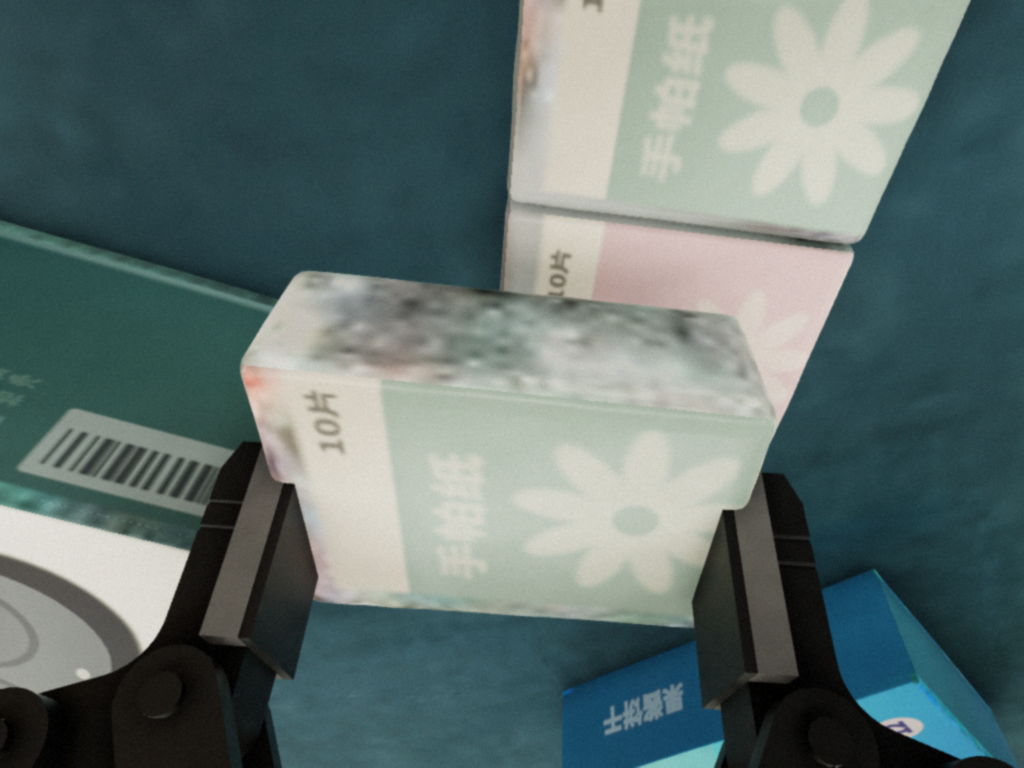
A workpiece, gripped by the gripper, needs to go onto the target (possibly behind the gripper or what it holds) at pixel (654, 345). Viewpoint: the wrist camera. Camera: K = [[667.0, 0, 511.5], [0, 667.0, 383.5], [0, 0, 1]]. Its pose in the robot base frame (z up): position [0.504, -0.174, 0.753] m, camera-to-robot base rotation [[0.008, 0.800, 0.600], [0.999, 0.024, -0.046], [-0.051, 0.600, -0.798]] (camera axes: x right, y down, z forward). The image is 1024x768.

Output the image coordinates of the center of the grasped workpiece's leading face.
(514, 404)

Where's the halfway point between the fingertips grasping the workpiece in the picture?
(512, 454)

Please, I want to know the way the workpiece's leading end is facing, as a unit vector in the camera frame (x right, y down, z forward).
[0.06, -0.62, 0.78]

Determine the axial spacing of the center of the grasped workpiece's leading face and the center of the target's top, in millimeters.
29.7

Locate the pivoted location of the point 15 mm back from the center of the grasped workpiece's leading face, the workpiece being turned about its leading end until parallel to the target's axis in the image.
(510, 461)

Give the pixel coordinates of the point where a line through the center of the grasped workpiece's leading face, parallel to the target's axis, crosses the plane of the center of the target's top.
(521, 319)

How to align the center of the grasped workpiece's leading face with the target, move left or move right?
Right

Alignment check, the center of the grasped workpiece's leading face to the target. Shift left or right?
Right

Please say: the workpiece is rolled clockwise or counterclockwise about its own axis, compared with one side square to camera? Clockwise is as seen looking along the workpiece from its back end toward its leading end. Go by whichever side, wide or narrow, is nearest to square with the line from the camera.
Counterclockwise

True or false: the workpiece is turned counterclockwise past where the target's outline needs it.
True

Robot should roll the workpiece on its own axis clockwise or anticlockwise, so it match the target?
clockwise

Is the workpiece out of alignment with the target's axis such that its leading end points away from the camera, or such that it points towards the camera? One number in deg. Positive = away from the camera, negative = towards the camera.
-1

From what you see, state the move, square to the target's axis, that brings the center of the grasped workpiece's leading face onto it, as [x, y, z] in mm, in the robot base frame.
[6.1, 29.4, 0.0]

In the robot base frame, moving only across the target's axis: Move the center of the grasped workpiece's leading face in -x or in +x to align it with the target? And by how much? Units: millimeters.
6.1 mm +x

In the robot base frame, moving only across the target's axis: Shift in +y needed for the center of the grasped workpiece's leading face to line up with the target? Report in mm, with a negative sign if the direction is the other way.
29.4

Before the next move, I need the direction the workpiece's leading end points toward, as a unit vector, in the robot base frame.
[-0.02, 0.00, -1.00]

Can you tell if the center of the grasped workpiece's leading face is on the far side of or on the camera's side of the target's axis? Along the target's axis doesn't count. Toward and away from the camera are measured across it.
Camera's side

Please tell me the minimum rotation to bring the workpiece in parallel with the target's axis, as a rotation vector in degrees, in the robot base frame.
[0, -1, 0]
